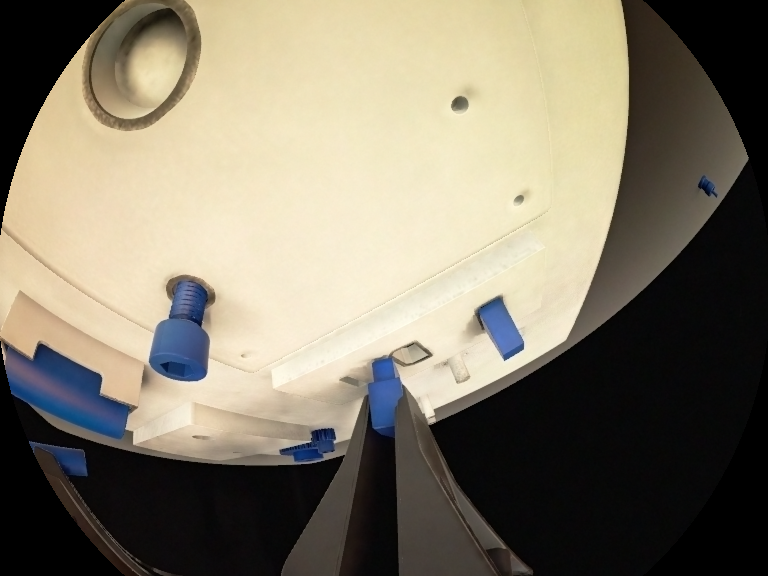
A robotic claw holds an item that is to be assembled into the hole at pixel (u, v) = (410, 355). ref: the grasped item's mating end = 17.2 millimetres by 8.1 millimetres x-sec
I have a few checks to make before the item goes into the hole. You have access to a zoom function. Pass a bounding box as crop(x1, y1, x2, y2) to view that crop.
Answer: crop(300, 310, 450, 460)
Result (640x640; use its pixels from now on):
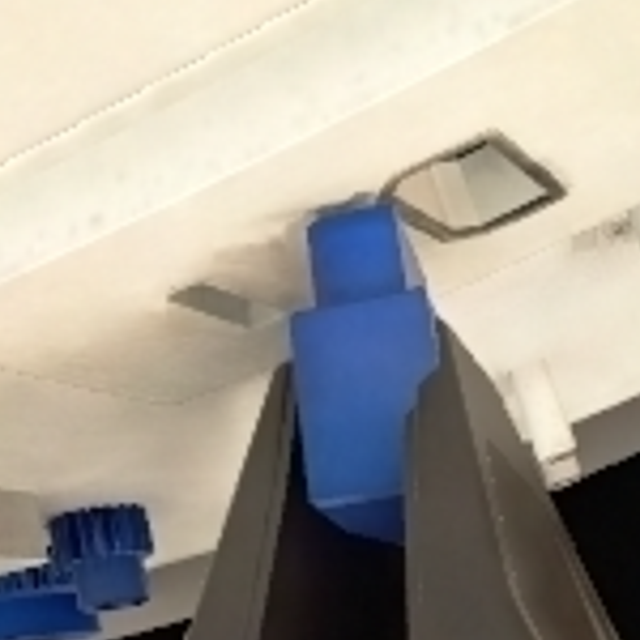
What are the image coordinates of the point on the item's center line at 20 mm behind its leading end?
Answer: (398, 454)
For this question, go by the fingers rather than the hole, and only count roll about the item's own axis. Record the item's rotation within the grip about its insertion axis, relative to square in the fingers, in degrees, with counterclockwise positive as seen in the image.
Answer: -16°
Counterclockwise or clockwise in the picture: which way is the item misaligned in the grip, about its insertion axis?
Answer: clockwise
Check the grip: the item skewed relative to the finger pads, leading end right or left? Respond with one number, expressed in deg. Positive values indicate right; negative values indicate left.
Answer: 0
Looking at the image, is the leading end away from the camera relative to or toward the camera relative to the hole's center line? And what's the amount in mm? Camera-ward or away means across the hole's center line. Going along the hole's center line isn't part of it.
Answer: toward, 1.9 mm
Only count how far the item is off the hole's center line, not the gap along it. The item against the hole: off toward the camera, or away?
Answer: toward the camera
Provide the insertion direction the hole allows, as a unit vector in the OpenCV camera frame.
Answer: [-0.26, -0.75, 0.61]
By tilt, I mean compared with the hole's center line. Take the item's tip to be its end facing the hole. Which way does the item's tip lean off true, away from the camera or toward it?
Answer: Away
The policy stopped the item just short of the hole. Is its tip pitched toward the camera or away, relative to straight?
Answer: Its tip is pitched away from the camera.
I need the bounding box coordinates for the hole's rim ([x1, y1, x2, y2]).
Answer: [391, 143, 552, 232]
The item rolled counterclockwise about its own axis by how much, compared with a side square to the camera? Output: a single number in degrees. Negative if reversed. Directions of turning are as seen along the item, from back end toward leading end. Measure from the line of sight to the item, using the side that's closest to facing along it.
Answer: 9
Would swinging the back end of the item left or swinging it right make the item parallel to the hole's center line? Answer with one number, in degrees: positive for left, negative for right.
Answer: -7
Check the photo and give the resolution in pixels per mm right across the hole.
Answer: 10.5
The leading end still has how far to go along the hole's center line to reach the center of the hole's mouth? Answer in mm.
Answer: 3.1 mm
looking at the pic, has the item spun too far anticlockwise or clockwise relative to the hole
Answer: clockwise
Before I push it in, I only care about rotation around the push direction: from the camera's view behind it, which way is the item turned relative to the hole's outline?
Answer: Clockwise
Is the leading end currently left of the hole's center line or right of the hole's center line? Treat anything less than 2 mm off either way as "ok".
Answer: left
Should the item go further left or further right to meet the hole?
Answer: right
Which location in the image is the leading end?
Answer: (367, 251)
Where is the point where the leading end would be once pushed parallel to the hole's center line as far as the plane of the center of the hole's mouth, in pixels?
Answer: (359, 222)
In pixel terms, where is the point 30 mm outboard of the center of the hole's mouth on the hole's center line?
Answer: (575, 489)
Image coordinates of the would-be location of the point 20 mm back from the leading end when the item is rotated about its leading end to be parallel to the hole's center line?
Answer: (428, 452)
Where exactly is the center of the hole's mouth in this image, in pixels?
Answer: (472, 194)
